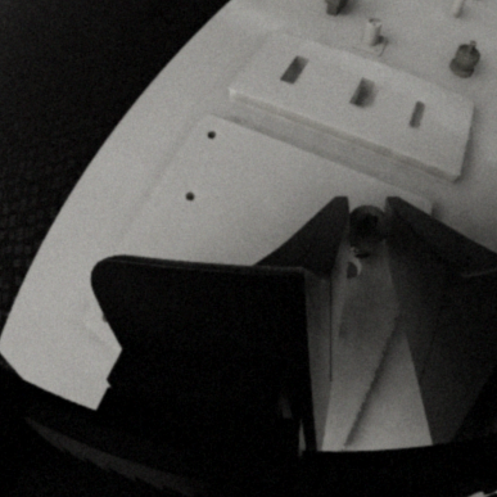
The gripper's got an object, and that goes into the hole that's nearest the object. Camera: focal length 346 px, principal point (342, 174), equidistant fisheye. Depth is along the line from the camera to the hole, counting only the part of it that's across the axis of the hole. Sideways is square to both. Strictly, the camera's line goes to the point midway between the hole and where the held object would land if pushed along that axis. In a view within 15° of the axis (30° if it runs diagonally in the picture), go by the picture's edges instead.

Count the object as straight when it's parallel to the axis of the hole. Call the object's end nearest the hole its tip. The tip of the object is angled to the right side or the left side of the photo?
It is angled to the right side.
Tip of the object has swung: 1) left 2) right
2
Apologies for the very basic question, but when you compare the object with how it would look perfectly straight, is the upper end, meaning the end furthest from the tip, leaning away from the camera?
No
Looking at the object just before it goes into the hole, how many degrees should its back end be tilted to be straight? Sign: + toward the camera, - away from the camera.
-1.7°
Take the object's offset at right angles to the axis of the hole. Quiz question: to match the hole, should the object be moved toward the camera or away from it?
Toward it
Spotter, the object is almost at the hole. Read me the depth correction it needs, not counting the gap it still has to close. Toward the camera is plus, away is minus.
+8.1 mm
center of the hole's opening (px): (349, 267)
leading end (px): (360, 248)
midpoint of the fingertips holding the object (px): (362, 212)
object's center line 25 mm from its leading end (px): (367, 227)
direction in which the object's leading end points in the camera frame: [-0.03, 0.46, 0.89]
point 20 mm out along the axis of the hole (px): (355, 253)
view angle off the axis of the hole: 13.5°
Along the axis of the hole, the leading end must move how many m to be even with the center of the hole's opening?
Hard to tell when looking along the axis: roughly 0.0000 to 0.0080 m. A side view would help.
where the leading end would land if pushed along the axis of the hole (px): (360, 249)
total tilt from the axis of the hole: 3.6°
